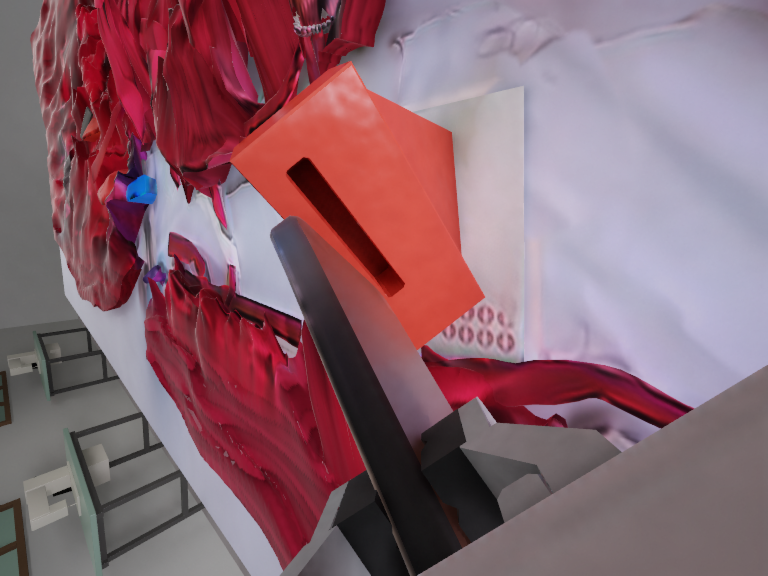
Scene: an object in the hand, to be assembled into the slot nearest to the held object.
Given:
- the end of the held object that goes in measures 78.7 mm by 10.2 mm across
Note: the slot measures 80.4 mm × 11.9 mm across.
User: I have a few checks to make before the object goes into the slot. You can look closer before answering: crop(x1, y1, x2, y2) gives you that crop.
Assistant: crop(100, 60, 500, 460)
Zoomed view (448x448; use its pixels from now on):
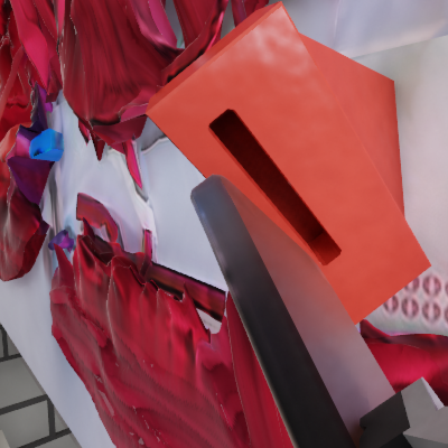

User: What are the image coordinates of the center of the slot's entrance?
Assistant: (284, 199)

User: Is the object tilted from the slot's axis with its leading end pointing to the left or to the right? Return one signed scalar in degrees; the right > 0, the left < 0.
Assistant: -10

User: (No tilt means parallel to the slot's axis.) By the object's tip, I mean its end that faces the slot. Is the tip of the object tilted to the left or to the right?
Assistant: The tip is tilted to the left.

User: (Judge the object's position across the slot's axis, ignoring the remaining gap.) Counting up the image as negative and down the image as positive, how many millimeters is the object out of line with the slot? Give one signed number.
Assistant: +3 mm

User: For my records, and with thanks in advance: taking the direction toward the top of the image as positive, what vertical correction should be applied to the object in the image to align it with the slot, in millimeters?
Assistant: +3 mm

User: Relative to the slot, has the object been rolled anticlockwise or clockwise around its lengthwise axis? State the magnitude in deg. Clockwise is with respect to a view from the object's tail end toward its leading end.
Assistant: Anticlockwise, 1 deg

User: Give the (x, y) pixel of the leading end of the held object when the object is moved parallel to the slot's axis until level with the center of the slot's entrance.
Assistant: (253, 210)

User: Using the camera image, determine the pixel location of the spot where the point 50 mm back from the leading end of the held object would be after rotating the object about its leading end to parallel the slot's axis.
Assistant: (304, 309)

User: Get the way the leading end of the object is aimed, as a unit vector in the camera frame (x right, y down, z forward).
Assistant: [-0.46, -0.73, 0.51]

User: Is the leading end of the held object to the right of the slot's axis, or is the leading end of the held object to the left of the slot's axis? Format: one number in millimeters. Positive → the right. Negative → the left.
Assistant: -13

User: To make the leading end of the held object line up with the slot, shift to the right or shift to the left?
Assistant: Right

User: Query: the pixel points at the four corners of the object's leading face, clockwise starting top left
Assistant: (192, 189), (219, 168), (310, 255), (292, 267)

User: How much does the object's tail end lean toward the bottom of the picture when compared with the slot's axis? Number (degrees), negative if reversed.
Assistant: 22

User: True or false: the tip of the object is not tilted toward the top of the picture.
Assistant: False
